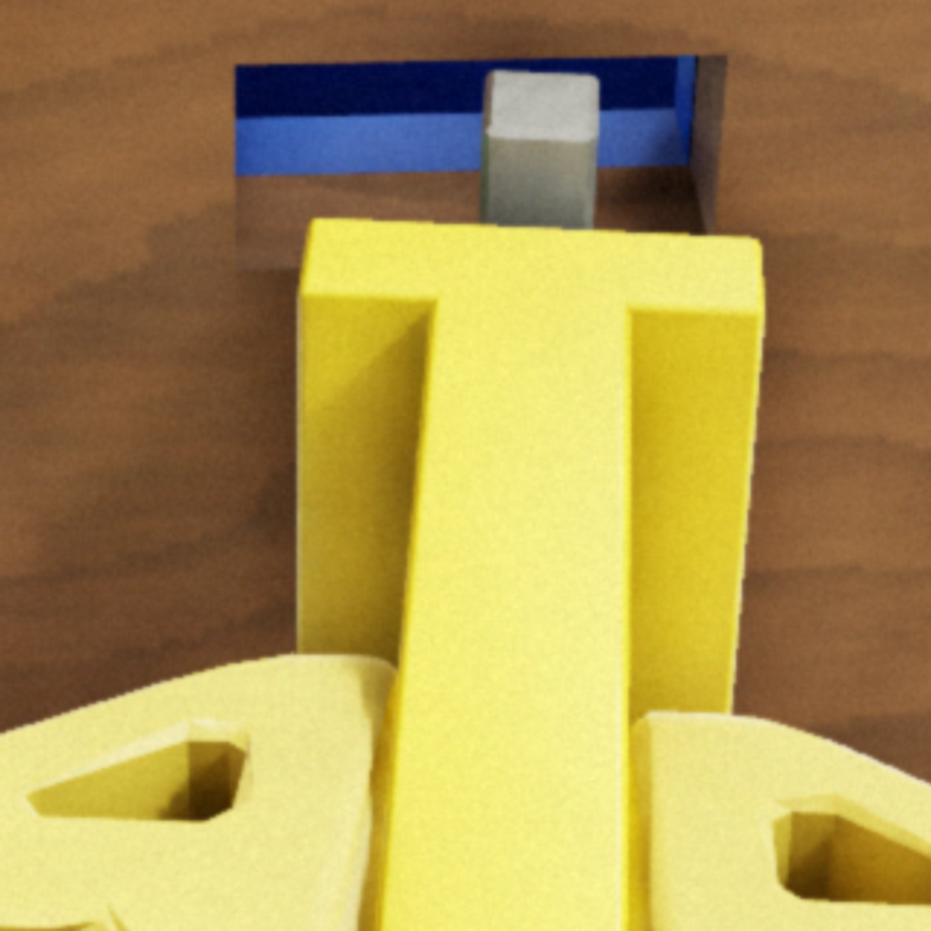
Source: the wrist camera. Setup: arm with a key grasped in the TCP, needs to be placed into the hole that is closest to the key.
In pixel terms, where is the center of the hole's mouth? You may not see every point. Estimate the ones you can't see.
(478, 162)
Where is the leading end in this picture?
(534, 252)
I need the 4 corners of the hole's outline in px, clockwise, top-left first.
(236, 67), (725, 57), (710, 252), (237, 265)
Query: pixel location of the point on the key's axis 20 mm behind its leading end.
(516, 633)
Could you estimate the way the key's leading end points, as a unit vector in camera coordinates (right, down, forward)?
[0.03, -0.49, 0.87]
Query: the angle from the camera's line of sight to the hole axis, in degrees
36
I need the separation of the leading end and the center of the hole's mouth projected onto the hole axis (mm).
4
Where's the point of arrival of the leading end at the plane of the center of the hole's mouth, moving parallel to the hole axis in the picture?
(525, 195)
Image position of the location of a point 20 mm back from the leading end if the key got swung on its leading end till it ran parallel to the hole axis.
(596, 638)
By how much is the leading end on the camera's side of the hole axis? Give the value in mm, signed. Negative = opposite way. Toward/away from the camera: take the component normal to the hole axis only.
-2
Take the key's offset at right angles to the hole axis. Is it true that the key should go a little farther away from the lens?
No
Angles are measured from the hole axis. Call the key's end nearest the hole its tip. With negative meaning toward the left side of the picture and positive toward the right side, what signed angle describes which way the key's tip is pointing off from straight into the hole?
+7°
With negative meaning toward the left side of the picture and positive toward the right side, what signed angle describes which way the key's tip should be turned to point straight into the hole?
-7°
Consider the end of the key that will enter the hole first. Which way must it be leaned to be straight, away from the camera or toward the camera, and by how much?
Toward the camera, 2°
